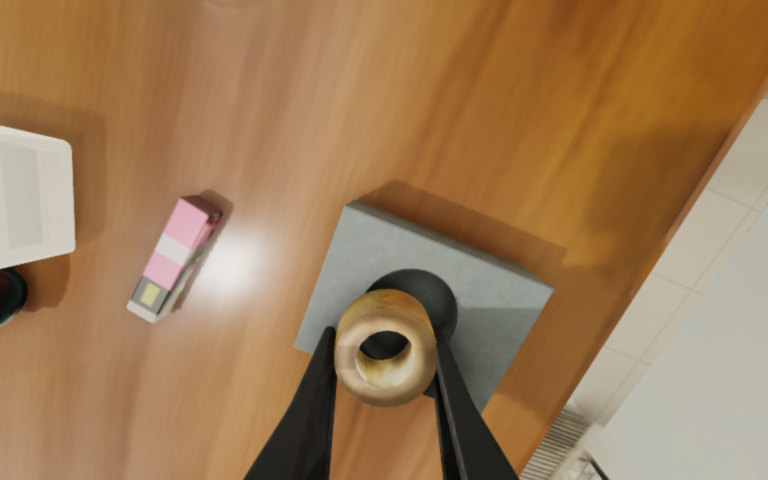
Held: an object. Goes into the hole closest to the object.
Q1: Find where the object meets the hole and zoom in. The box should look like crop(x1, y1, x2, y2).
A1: crop(250, 210, 510, 470)
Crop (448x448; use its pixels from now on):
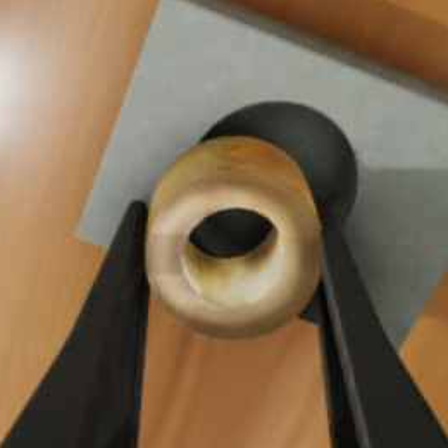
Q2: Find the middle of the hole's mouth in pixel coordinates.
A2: (268, 188)
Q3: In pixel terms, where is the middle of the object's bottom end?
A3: (228, 215)
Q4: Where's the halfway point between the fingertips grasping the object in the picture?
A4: (229, 205)
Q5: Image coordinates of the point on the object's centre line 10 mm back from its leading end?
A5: (227, 239)
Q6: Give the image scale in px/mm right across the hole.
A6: 3.8
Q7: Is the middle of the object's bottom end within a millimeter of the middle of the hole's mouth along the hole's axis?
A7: yes
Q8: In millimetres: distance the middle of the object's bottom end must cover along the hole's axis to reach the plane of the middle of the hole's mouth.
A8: 0.9 mm
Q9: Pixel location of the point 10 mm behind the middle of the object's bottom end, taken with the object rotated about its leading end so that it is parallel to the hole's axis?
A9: (227, 238)
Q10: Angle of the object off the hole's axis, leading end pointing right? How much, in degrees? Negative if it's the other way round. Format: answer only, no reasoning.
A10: -0.7
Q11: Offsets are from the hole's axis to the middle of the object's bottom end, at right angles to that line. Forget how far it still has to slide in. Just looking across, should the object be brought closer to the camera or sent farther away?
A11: closer
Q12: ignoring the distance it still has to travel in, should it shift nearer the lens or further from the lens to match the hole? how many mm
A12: nearer the lens, 7.6 mm
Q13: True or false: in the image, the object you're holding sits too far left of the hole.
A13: True
